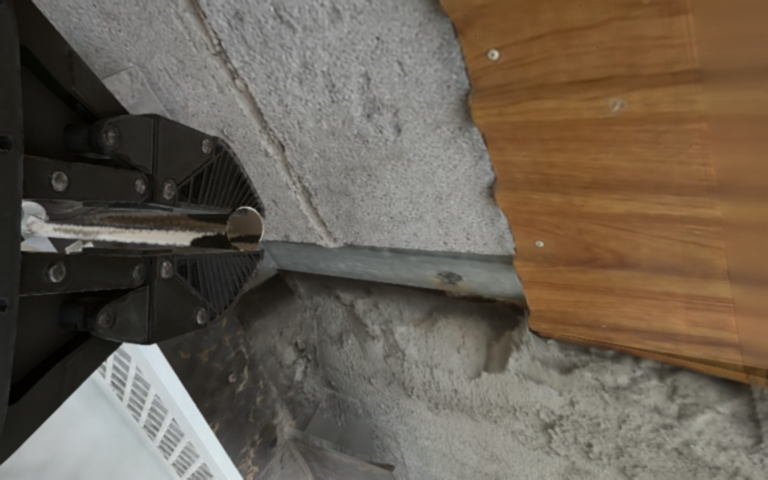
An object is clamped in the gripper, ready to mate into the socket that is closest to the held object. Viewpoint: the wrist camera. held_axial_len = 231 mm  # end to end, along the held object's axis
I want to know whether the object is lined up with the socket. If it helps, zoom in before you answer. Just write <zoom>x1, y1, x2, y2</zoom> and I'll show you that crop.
<zoom>0, 170, 110, 280</zoom>
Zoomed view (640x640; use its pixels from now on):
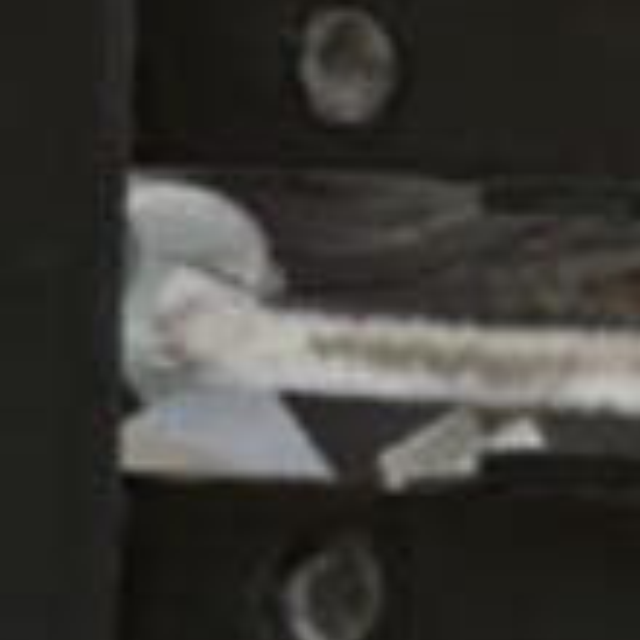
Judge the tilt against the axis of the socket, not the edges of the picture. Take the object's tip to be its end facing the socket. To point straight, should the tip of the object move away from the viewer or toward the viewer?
toward
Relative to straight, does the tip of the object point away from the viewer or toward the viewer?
away
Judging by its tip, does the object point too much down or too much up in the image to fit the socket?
down
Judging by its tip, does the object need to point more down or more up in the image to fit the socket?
up
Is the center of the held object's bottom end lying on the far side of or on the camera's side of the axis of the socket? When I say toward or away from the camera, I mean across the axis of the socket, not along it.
far side
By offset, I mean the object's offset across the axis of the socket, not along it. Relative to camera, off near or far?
Far
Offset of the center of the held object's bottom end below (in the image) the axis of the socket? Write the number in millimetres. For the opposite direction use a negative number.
3
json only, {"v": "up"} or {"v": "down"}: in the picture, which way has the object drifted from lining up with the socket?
{"v": "down"}
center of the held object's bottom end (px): (237, 317)
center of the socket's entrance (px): (172, 274)
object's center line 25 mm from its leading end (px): (310, 318)
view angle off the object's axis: 15 degrees
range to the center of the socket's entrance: 39.2 cm
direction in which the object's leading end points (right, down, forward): [-0.76, -0.03, 0.65]
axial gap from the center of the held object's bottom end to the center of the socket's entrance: 3 mm
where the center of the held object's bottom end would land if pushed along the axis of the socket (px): (224, 314)
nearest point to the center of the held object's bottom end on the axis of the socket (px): (185, 276)
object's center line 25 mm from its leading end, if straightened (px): (347, 338)
